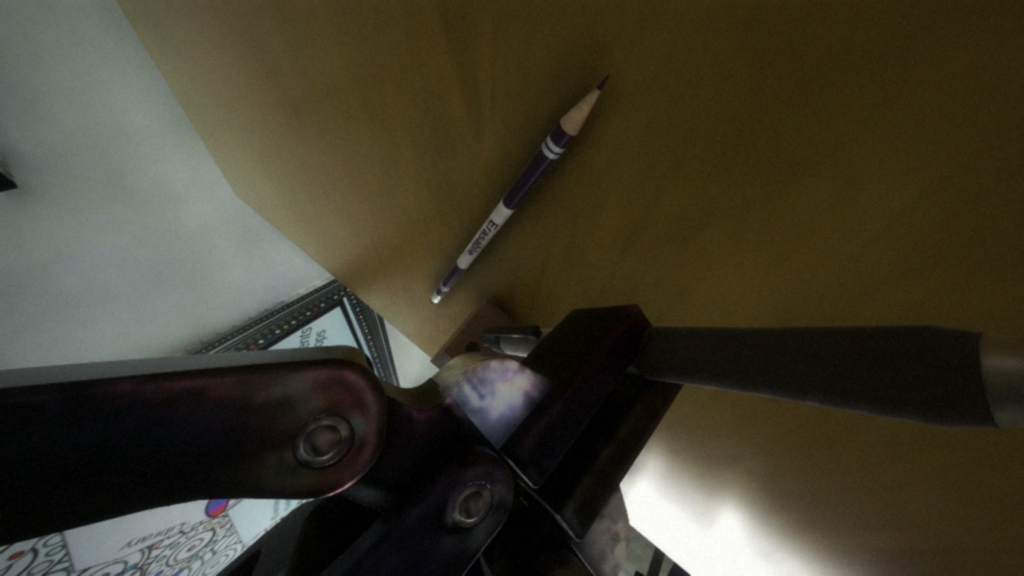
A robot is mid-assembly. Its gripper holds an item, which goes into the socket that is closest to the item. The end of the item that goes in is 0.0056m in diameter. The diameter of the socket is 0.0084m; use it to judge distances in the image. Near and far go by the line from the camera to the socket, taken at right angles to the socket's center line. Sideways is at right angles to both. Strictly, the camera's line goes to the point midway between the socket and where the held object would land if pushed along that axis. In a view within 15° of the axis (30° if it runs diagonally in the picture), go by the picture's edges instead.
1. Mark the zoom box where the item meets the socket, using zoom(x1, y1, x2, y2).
zoom(420, 290, 530, 400)
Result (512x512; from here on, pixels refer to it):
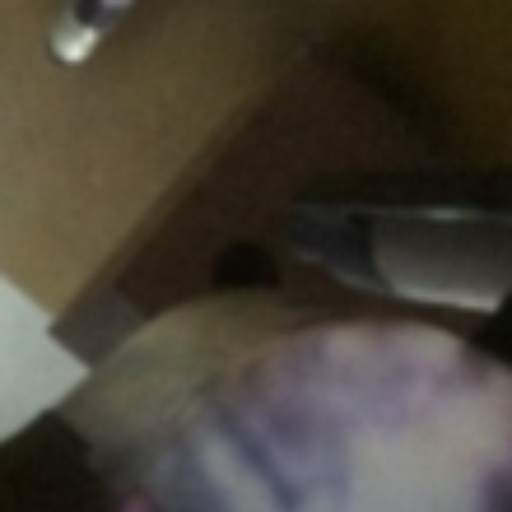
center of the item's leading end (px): [309, 230]
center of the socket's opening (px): [245, 276]
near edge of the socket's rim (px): [215, 293]
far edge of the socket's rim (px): [274, 259]
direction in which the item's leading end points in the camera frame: [-0.46, 0.12, 0.88]
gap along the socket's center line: 33.7 mm
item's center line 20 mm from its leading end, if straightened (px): [403, 176]
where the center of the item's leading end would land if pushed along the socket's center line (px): [193, 297]
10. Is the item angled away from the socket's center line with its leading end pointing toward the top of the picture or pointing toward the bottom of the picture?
up
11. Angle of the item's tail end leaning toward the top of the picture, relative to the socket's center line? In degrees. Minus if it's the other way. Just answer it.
-13
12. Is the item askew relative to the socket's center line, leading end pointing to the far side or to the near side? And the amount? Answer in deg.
7° to the far side
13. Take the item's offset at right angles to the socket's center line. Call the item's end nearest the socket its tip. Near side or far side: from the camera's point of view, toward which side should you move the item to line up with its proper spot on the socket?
Far side
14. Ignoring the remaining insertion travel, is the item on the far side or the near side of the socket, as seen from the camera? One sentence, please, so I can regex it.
It is on the near side.
